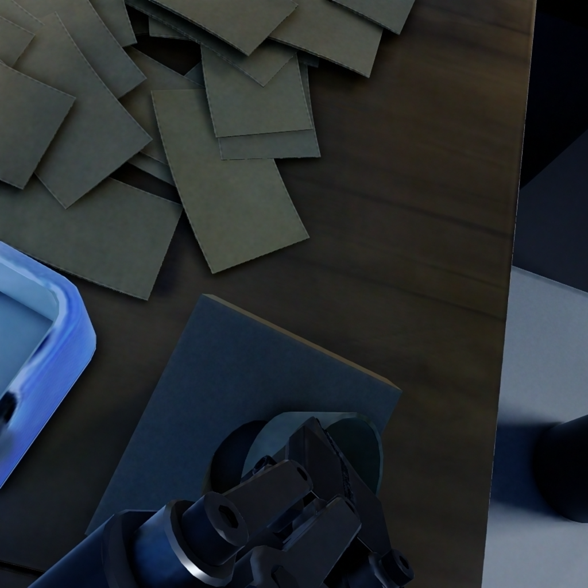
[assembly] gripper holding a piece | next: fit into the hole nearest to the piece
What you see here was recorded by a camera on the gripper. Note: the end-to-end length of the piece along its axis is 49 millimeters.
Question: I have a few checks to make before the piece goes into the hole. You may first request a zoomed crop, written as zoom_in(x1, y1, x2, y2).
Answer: zoom_in(190, 328, 450, 588)
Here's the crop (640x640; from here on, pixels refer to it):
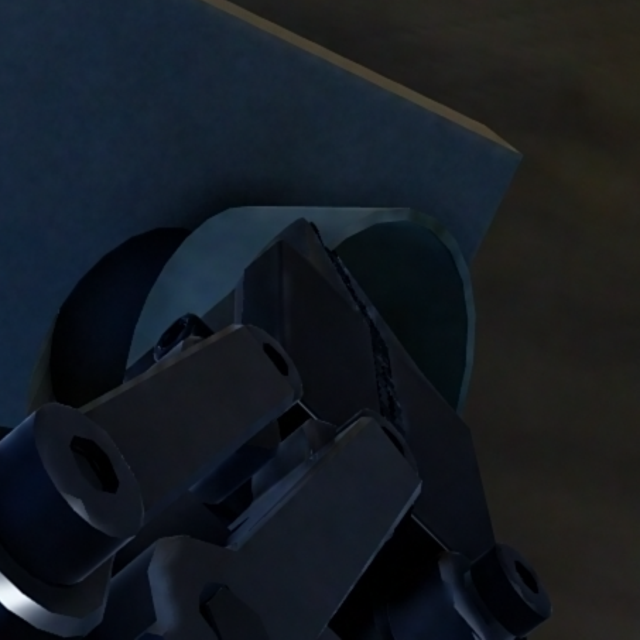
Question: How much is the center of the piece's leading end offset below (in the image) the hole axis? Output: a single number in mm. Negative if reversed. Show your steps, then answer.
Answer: Leading end at x=209, y=334, hole at x=129, y=364
Gap along the axis ≈ 11.3 mm
Pushed straight in, it lands at x=210, y=314
Its miss has a component of 49.8 px toward the top of the picture
Scale that way ≈ 7.02 px/mm
Offset = 49.8 / 7.02 = 7.1 mm
Final answer: -7.1
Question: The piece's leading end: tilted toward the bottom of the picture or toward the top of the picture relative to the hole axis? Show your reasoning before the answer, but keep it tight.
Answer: Leading end at x=209, y=334
10 mm back along its center line: x=234, y=346
If it were straight, that would be at x=207, y=353
The difference has a component of 5.9 px toward the top of the picture
At about 7.72 px/mm, that's 5.9 / 7.72 = 0.8 mm
Its tail end leans asin(0.8 / 10) = 5° that way, so its leading end points toward the bottom of the picture
Final answer: Down
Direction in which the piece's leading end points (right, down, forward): [-0.35, 0.09, 0.93]
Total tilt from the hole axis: 20°
